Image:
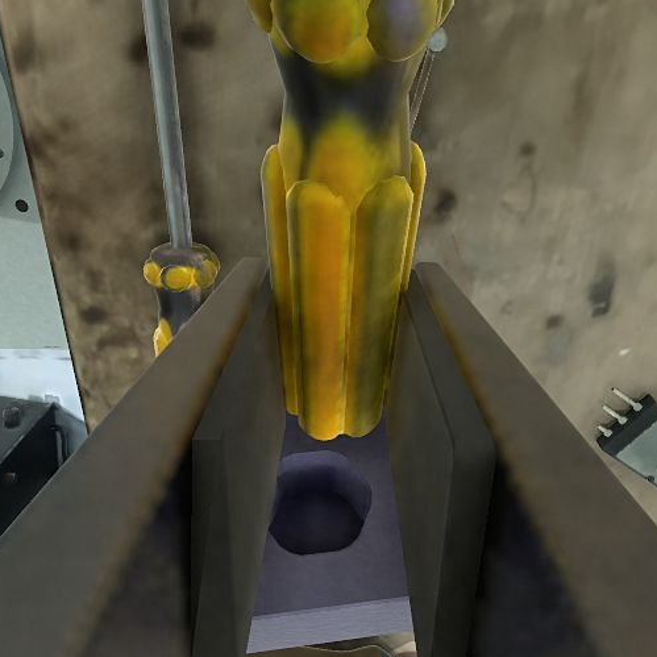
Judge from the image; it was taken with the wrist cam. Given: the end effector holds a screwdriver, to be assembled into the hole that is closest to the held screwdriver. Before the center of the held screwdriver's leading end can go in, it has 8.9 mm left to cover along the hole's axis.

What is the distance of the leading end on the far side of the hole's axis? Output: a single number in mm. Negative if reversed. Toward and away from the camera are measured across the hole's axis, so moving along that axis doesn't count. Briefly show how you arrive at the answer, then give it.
Leading end at (335, 404), hole at (315, 499)
Gap along the axis ≈ 8.9 mm
Pushed straight in, it lands at (335, 431)
Its miss has a component of 67.4 px to the far side
Scale that way ≈ 4.94 px/mm
Offset = 67.4 / 4.94 = 13.6 mm
=> 13.6

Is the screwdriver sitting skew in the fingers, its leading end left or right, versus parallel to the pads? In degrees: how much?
0°
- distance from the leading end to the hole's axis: 14.1 mm
